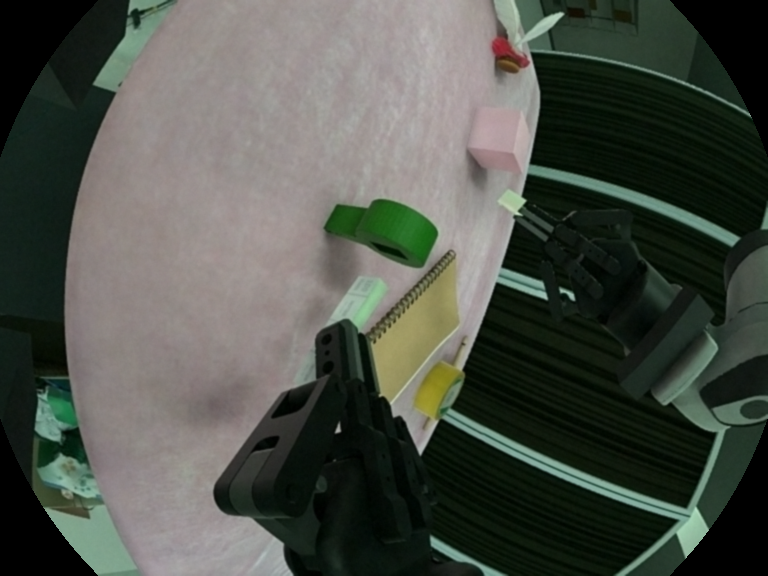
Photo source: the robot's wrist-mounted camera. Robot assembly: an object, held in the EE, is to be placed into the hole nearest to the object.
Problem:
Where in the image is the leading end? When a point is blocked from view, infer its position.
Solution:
[373, 281]
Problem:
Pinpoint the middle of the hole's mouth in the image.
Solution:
[388, 250]
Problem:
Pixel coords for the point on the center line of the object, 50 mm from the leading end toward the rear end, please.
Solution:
[329, 351]
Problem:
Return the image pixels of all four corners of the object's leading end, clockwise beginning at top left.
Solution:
[358, 276], [379, 277], [388, 288], [367, 285]
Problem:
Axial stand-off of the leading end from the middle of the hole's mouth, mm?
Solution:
21.3 mm
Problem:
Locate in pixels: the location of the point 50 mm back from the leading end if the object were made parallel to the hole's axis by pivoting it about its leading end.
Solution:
[337, 354]
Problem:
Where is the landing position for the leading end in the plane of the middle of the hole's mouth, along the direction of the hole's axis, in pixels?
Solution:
[388, 251]
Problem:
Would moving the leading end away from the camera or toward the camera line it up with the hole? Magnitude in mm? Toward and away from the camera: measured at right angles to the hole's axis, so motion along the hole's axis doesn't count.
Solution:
Can't tell exactly from this view: probably between 12.0 mm toward and 0.0 mm. I'd look again from closer, or from another side.
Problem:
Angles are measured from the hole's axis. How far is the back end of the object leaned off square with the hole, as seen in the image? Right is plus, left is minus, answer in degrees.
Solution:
-5.5°
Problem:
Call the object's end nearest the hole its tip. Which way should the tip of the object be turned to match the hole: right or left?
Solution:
Left
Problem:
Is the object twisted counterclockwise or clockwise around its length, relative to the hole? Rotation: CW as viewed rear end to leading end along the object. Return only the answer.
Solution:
counterclockwise
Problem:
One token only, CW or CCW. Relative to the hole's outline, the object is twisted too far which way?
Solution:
CCW
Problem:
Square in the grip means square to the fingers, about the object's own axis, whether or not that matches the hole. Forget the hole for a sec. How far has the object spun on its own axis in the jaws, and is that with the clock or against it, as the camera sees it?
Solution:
6.3 degrees against the clock
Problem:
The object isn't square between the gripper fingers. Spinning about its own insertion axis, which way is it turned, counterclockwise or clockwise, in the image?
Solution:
counterclockwise
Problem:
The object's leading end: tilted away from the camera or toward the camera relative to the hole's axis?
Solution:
away
